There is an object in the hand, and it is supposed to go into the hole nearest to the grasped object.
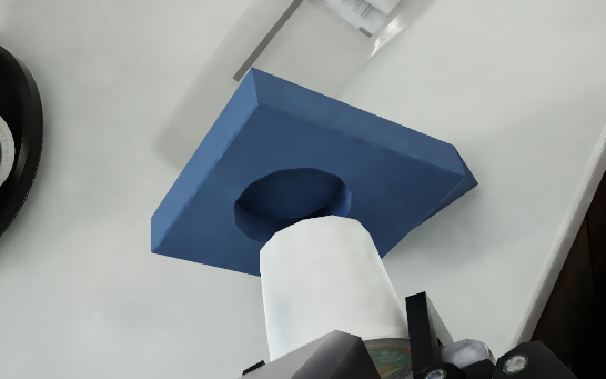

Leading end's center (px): (313, 247)
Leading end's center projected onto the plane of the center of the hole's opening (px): (307, 217)
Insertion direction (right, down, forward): [-0.16, -0.73, 0.67]
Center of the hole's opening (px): (293, 208)
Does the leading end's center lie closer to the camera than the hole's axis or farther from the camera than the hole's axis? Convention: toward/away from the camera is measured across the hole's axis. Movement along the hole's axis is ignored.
Farther
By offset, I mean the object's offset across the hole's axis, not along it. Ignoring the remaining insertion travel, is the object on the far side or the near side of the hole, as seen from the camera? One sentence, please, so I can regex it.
It is on the far side.
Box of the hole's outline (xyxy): [234, 167, 351, 245]
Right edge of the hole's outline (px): (351, 197)
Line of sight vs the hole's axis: 51°
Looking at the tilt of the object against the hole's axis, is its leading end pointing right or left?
Left
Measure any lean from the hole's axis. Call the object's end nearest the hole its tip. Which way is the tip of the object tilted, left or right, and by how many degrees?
Left, 3 degrees
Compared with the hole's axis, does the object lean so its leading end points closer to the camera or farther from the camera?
Closer
